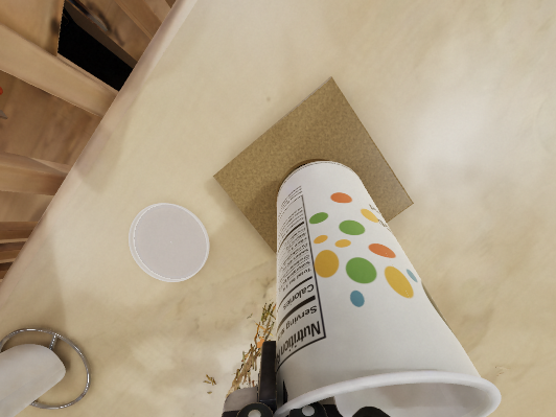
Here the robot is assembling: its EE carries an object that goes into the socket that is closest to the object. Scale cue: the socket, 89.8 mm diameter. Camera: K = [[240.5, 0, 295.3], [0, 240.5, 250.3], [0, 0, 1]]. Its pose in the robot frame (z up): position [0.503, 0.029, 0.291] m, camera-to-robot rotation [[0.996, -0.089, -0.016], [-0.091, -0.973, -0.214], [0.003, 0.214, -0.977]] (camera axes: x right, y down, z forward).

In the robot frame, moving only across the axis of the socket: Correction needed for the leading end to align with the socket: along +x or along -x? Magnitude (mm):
-x, 1.2 mm
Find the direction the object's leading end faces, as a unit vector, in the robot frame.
[-0.01, 0.48, -0.88]
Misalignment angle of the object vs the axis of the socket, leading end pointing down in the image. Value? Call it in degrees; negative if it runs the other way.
-28.4
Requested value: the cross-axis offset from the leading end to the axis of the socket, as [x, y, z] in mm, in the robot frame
[-1.2, 1.2, 0.0]
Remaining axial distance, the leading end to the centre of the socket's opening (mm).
Hard to tell when looking along the axis: about 10 to 37 mm. A look from the side would settle it.
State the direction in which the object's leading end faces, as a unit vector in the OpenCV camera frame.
[-0.05, -0.65, 0.76]
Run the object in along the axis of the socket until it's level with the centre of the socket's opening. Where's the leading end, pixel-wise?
(318, 204)
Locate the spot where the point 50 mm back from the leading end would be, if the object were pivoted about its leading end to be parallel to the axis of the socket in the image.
(328, 207)
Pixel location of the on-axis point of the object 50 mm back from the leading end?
(329, 237)
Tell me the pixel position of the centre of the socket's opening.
(317, 203)
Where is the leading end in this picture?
(321, 205)
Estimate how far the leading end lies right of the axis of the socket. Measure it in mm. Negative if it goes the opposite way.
1.3
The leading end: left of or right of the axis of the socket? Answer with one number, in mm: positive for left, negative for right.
-1.3
